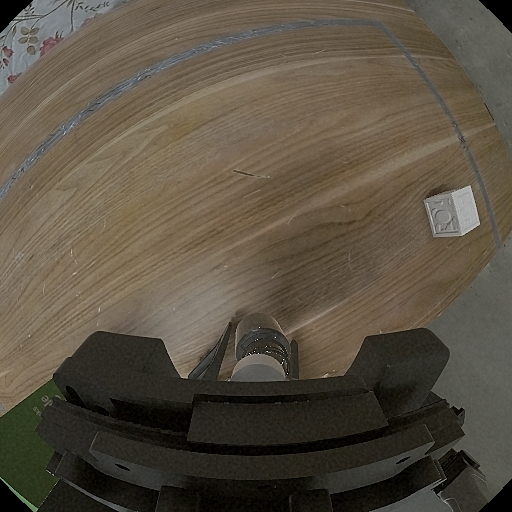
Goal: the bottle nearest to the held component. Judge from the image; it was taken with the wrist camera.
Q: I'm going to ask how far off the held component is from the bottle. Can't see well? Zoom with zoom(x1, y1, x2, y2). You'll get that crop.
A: zoom(180, 310, 310, 440)
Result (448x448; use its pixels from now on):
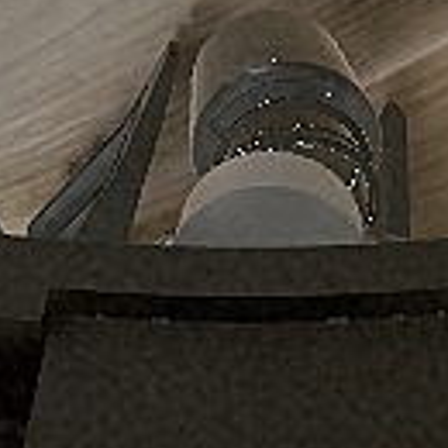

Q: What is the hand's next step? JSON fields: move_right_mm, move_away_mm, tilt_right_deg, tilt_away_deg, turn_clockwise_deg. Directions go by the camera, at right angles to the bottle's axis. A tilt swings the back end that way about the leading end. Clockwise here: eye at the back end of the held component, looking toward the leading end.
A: {"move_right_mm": 7.5, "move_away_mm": -2.2, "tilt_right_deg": 5, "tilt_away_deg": 7, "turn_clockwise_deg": 0}
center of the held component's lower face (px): [270, 232]
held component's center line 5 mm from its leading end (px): [270, 243]
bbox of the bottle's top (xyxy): [222, 138, 380, 271]
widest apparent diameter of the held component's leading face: 181 px
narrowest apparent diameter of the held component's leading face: 156 px
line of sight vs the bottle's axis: 31°
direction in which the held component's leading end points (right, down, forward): [0.04, 0.07, 1.00]
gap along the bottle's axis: 4 mm
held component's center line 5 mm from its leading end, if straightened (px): [273, 245]
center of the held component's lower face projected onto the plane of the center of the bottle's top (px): [269, 224]
